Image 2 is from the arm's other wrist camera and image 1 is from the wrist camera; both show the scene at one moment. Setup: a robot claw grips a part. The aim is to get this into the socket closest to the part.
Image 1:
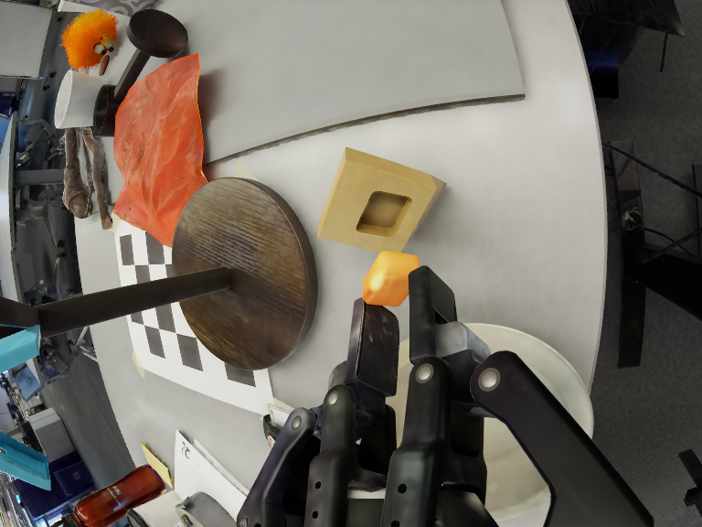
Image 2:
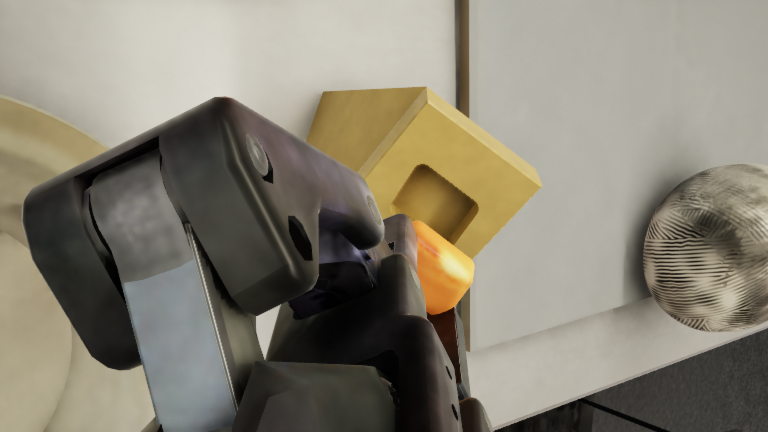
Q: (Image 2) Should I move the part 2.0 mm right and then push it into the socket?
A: No. Swing the part's tail end 4 degrees right, pivoting on its leading end. Then make that move, and push it straight in.
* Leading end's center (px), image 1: (389,267)
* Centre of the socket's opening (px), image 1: (383,215)
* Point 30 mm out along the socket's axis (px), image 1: (389,258)
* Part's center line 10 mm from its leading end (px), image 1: (391,287)
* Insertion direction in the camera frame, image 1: [-0.01, -0.69, 0.72]
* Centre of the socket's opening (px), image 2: (434,208)
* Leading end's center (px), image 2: (431,258)
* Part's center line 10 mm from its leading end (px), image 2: (429,277)
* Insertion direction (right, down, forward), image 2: [0.03, -0.45, 0.89]
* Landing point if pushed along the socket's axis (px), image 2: (427,205)
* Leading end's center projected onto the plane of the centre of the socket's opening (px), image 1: (382,219)
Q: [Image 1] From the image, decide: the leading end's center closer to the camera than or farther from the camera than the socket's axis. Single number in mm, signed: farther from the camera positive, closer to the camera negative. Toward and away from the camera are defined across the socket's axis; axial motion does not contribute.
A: +2.3
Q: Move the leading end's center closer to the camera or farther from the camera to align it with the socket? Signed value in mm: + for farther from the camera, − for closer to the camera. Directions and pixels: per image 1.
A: -2.3
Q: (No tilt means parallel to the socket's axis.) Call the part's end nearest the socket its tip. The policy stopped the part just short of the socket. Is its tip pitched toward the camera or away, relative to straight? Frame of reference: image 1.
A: Its tip is pitched toward the camera.
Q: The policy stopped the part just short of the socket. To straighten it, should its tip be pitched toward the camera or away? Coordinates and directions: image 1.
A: Its tip should be pitched away from the camera.
